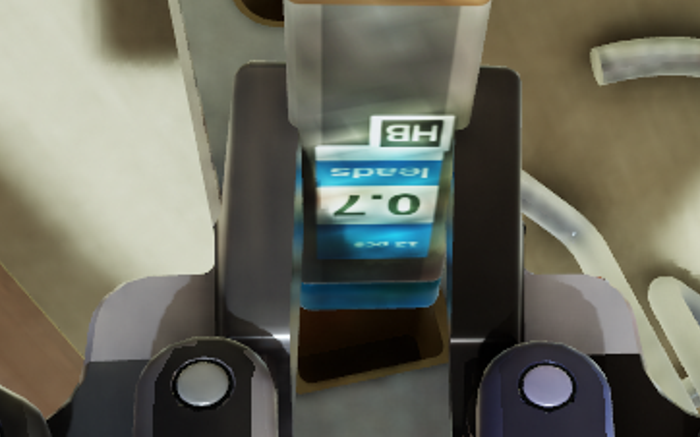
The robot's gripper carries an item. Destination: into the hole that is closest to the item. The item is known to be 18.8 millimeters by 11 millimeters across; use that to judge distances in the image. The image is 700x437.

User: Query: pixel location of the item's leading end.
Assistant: [366, 275]
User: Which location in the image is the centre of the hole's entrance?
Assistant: [364, 327]
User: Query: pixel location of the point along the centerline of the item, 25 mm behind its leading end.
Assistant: [372, 190]
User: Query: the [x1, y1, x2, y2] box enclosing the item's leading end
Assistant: [296, 238, 437, 314]
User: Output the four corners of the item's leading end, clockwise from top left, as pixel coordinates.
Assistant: [296, 241], [433, 238], [437, 311], [296, 314]
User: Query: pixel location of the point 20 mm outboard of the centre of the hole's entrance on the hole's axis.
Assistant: [369, 268]
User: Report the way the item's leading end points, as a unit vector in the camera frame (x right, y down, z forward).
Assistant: [-0.14, 0.46, 0.88]
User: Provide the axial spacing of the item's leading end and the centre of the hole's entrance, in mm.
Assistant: 20.8
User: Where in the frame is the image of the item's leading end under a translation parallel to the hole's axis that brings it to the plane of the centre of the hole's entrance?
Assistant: [361, 337]
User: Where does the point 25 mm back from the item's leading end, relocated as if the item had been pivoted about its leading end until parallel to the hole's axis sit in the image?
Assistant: [373, 184]
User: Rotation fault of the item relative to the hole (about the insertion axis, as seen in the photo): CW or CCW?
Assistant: CW
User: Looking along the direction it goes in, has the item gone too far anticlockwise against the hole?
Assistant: No
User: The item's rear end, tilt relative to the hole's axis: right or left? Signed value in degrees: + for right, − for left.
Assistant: 0
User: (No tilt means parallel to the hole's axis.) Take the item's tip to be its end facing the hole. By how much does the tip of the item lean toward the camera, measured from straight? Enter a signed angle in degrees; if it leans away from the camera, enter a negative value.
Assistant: -2°
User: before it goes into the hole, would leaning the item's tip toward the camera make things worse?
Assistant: no
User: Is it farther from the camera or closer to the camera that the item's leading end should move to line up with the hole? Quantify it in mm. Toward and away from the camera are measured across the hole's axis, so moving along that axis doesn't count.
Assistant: 1.6 mm farther
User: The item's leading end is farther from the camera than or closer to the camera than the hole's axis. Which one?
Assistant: Closer
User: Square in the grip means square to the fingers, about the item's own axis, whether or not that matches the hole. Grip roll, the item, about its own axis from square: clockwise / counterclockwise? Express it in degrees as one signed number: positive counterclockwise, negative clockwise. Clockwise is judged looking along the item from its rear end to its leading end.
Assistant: 2
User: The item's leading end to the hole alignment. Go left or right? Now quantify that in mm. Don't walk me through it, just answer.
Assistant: 0.3 mm right
